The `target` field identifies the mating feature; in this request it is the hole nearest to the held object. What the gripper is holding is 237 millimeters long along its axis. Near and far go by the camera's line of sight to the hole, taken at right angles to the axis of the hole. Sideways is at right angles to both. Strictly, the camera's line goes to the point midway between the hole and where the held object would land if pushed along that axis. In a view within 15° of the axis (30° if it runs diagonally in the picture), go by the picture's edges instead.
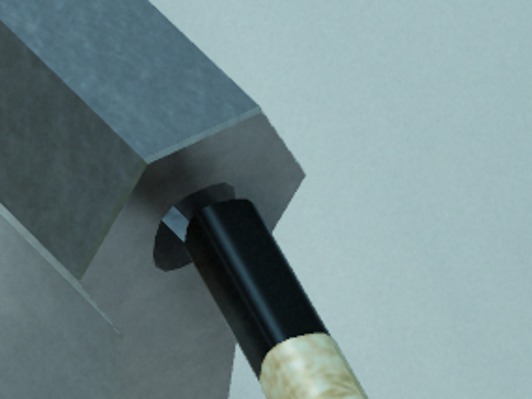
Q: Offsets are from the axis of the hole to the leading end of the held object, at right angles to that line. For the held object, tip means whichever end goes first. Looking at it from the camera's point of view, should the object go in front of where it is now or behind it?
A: behind
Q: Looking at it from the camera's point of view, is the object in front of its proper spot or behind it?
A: front
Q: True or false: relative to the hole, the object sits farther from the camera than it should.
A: False
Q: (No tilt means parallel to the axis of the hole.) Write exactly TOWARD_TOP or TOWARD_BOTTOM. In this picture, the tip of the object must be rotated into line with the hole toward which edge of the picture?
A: TOWARD_BOTTOM
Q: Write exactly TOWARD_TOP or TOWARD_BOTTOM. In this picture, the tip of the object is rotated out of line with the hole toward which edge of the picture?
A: TOWARD_TOP
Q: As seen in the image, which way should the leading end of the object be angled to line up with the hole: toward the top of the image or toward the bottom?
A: bottom
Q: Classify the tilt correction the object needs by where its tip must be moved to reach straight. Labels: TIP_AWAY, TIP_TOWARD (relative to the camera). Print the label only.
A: TIP_TOWARD
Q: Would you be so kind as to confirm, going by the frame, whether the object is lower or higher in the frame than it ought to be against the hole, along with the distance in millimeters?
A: Higher, 2 mm
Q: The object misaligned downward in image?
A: No
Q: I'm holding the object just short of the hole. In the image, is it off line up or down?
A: up
